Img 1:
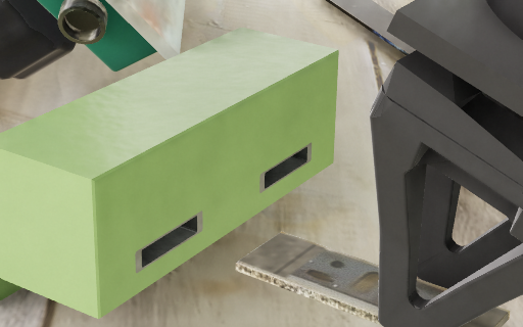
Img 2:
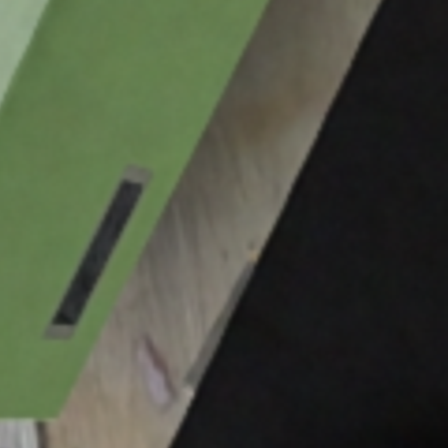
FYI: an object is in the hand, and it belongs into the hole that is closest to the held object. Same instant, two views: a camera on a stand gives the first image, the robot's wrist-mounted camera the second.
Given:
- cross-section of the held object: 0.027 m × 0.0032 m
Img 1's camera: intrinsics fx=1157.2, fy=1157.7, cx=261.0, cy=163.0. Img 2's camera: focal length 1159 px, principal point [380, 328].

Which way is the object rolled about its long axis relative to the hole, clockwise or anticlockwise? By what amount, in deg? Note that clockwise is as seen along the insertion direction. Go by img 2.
1° clockwise
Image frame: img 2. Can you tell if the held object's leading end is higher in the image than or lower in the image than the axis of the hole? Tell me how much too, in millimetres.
2.9 mm higher
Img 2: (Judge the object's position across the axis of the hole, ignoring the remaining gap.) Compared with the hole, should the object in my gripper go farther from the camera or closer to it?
It should go farther from the camera.
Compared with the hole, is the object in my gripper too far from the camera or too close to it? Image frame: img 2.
It's too close to the camera.
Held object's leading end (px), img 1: [258, 250]
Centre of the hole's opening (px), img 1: [170, 241]
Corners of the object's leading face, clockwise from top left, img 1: [235, 262], [281, 230], [281, 239], [234, 270]
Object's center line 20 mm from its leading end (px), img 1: [311, 269]
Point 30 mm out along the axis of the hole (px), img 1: [242, 266]
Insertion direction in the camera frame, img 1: [-0.83, -0.25, 0.50]
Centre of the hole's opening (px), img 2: [98, 254]
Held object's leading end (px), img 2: [220, 320]
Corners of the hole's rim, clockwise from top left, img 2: [122, 179], [145, 185], [75, 326], [50, 323]
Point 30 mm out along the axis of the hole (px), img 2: [211, 335]
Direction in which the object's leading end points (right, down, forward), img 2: [-0.77, -0.51, 0.38]
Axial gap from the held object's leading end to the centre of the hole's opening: 33.1 mm
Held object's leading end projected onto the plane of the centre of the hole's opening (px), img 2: [90, 229]
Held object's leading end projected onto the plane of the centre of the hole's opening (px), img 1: [178, 222]
